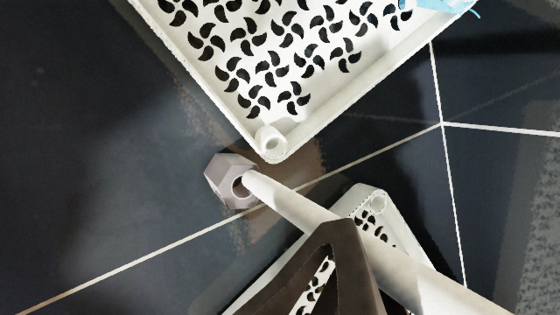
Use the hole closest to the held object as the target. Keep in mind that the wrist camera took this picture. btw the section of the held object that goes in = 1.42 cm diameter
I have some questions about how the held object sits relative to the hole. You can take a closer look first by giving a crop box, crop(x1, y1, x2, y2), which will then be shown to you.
crop(190, 130, 290, 230)
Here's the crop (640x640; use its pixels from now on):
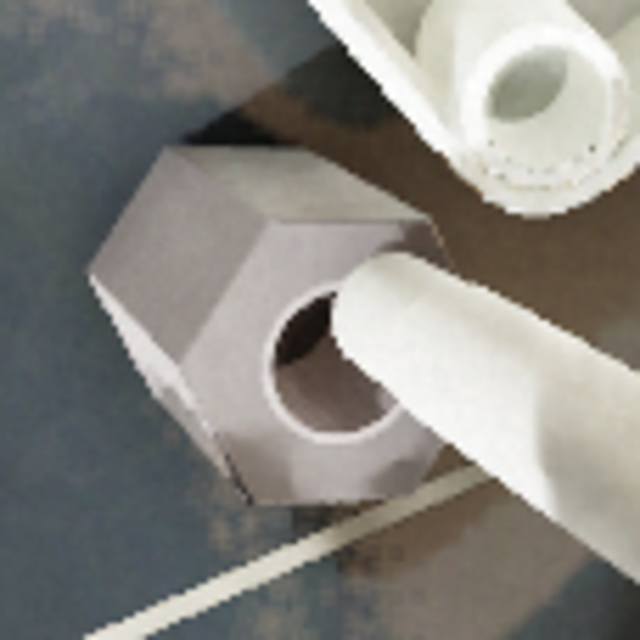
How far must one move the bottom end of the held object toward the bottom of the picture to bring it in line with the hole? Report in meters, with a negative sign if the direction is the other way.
0.0054
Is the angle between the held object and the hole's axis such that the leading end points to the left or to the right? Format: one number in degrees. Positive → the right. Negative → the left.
-4
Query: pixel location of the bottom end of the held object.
[387, 310]
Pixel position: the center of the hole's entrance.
[343, 362]
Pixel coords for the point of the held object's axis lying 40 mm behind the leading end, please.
[556, 420]
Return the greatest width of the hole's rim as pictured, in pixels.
150 px
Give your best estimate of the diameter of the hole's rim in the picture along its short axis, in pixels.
136 px
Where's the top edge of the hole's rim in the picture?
[341, 289]
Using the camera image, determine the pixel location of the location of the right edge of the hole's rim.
[414, 354]
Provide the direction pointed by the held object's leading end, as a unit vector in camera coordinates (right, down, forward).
[-0.45, -0.19, 0.87]
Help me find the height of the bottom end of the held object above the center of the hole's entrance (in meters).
0.0008 m
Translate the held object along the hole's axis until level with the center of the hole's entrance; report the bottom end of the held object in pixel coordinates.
[384, 308]
